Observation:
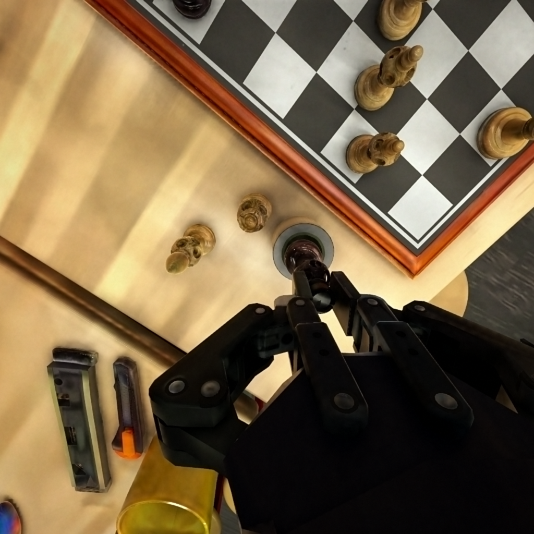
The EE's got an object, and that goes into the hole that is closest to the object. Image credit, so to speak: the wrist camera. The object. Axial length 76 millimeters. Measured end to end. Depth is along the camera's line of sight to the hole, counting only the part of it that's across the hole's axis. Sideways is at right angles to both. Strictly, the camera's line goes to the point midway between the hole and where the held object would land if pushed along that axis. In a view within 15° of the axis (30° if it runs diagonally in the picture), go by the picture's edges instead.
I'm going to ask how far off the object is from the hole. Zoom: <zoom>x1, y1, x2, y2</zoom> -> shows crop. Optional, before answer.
<zoom>250, 220, 350, 320</zoom>
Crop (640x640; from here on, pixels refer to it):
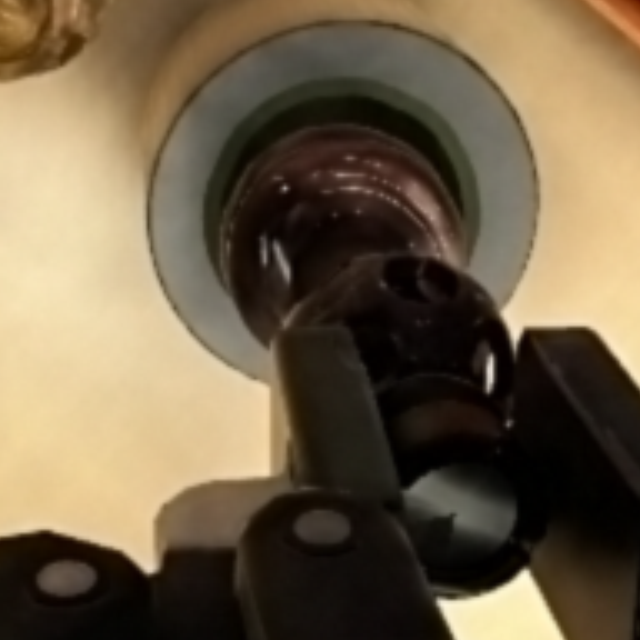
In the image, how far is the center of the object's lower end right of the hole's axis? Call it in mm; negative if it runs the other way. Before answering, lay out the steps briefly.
Leading end at x=337, y=238, hole at x=343, y=215
Gap along the axis ≈ 6.4 mm
Pushed straight in, it lands at x=331, y=224
Its miss has a component of 14.2 px left
Scale that way ≈ 7.65 px/mm
Offset = 14.2 / 7.65 = 1.9 mm
So: -1.9
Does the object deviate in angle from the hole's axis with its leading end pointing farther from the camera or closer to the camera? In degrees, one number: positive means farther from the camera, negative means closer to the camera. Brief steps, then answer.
If it were straight, the object would be seen about 18° from end-on
It's seen about 19° from end-on
Its tail end leans 19 - 18 = 1° farther from the camera, so its leading end points closer to the camera
So: -1
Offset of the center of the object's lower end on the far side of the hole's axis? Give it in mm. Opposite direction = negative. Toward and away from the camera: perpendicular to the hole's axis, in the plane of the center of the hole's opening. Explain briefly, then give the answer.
Leading end at x=337, y=238, hole at x=343, y=215
Gap along the axis ≈ 6.4 mm
Pushed straight in, it lands at x=331, y=224
Its miss has a component of 3.1 px farther from the camera
Scale that way ≈ 7.21 px/mm
Offset = 3.1 / 7.21 = 0.4 mm
So: 0.4
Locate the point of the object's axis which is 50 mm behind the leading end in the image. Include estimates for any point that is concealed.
x=409, y=386
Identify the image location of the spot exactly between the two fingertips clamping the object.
x=427, y=414
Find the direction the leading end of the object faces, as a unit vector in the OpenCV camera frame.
[-0.02, -0.33, 0.94]
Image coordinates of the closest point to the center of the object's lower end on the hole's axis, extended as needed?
x=349, y=229
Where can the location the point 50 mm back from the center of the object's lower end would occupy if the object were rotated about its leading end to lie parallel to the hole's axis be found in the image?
x=398, y=382
